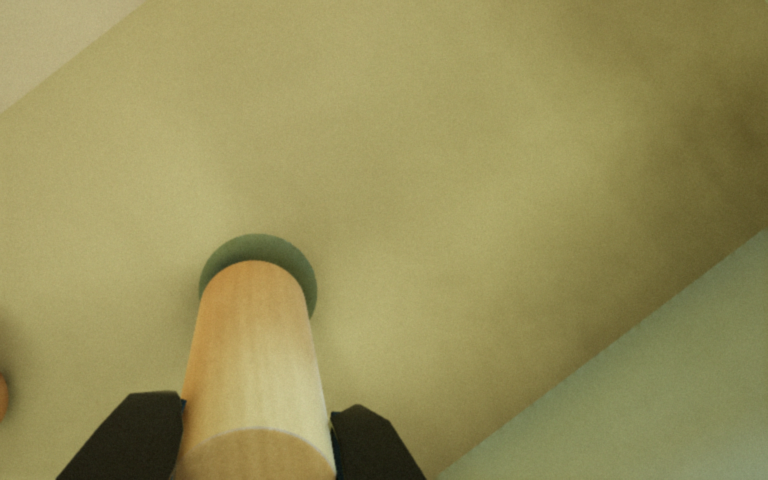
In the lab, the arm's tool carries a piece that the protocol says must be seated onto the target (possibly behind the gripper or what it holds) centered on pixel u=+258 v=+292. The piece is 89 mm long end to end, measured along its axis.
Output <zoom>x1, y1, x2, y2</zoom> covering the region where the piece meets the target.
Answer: <zoom>90, 140, 420, 470</zoom>
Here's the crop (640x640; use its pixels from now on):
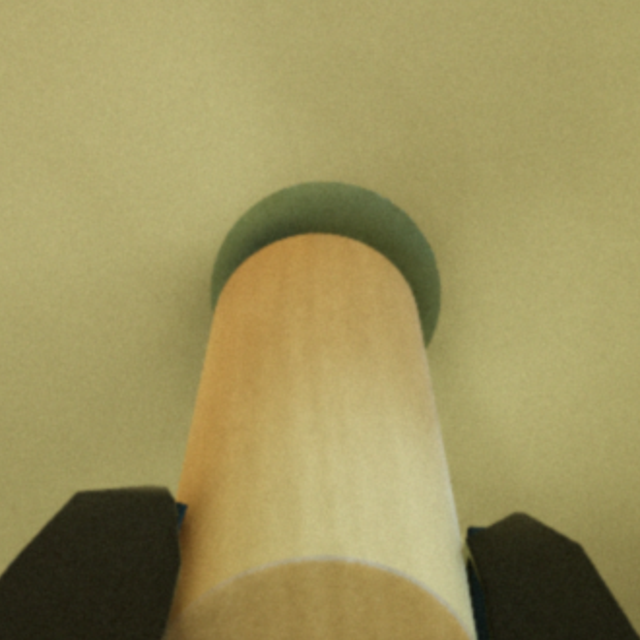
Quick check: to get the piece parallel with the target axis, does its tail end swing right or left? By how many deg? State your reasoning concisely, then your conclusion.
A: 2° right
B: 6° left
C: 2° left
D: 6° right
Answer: Leading end at (317, 328)
50 mm back along its center line: (316, 493)
If it were straight, that would be at (265, 435)
The difference has a component of 48.4 px right
At about 9.27 px/mm, that's 48.4 / 9.27 = 5.2 mm
Its tail end leans asin(5.2 / 50) = 6° that way, so its leading end points left
So: B
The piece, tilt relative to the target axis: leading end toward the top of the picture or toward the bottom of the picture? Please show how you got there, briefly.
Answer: Leading end at (317, 328)
50 mm back along its center line: (316, 493)
If it were straight, that would be at (265, 435)
The difference has a component of 60.9 px toward the bottom of the picture
At about 8.84 px/mm, that's 60.9 / 8.84 = 6.9 mm
Its tail end leans asin(6.9 / 50) = 8° that way, so its leading end points toward the top of the picture
So: up
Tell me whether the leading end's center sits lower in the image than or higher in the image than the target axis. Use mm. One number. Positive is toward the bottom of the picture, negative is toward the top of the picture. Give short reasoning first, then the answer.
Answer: Leading end at (317, 328), target at (326, 295)
Gap along the axis ≈ 6.7 mm
Pushed straight on, it lands at (322, 318)
Its miss has a component of 23.4 px toward the bottom of the picture
Scale that way ≈ 6.59 px/mm
Offset = 23.4 / 6.59 = 3.6 mm
So: 3.6
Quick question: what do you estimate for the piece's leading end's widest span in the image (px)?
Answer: 206 px
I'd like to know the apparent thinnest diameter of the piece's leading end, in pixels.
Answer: 188 px
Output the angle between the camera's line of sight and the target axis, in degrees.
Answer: 13°
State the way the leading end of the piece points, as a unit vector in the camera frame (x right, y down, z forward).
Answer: [-0.17, -0.27, 0.95]
